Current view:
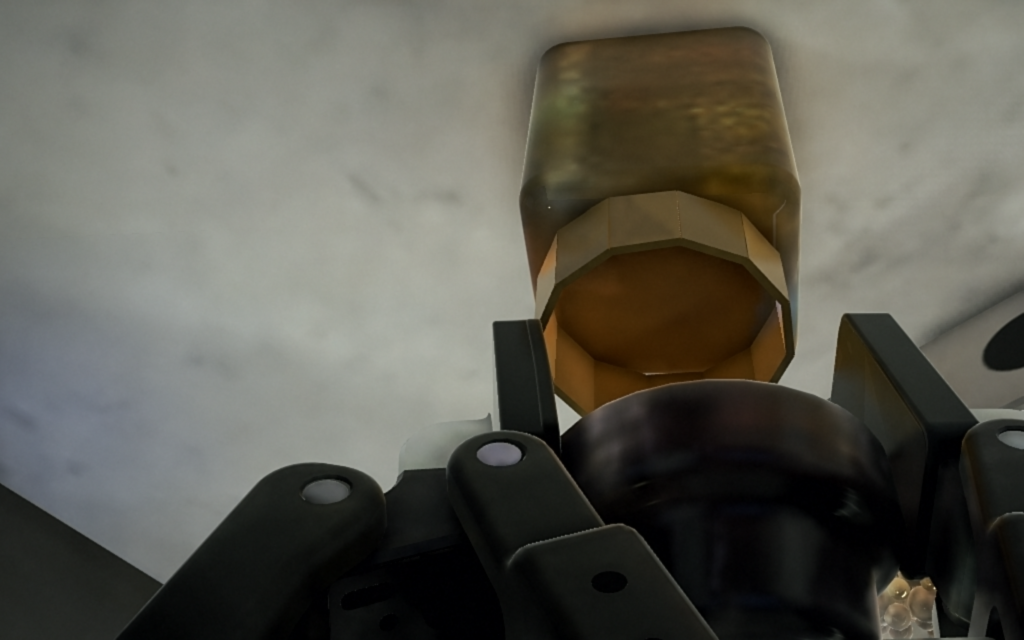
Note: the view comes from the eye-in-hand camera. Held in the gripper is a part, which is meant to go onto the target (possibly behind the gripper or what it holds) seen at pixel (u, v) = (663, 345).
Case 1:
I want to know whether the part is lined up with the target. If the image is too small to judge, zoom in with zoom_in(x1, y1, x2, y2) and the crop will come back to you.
zoom_in(390, 30, 1000, 640)
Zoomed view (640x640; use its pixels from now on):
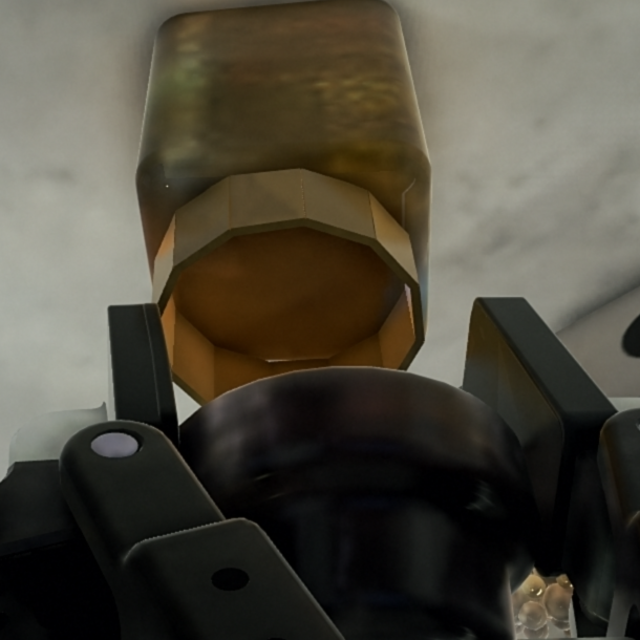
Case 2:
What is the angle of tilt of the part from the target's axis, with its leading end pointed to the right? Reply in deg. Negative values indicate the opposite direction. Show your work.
Leading end at (333, 468)
20 mm back along its center line: (349, 607)
If it were straight, that would be at (345, 594)
The difference has a component of 2.8 px to the right
At about 8.75 px/mm, that's 2.8 / 8.75 = 0.3 mm
Its back end leans asin(0.3 / 20) = 1° that way, so its leading end points to the left
Final answer: -1
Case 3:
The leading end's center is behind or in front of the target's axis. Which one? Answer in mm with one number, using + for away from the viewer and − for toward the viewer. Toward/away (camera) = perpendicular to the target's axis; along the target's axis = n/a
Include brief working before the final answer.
Leading end at (333, 468), target at (287, 330)
Gap along the axis ≈ 24.1 mm
Pushed straight on, it lands at (321, 347)
Its miss has a component of 18.8 px away from the viewer
Scale that way ≈ 5.36 px/mm
Offset = 18.8 / 5.36 = 3.5 mm
Final answer: 3.5
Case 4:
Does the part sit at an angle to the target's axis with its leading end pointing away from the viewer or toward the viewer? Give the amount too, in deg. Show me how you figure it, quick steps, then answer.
If it were straight, the part would be seen about 46° from end-on
It's seen about 53° from end-on
Its back end leans 53 - 46 = 7° away from the viewer, so its leading end points toward the viewer
Final answer: toward, 7°
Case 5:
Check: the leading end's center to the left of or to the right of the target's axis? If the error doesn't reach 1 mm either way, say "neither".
right
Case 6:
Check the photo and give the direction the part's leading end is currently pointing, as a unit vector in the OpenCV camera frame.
[0.03, -0.71, 0.70]
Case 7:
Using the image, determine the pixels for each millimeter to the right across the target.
7.1
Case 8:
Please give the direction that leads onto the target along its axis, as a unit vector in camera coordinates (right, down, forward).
[0.06, -0.62, 0.78]
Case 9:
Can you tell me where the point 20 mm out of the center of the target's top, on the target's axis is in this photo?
(293, 429)
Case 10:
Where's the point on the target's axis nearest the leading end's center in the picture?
(294, 451)
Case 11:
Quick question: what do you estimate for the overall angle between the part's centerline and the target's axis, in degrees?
7°
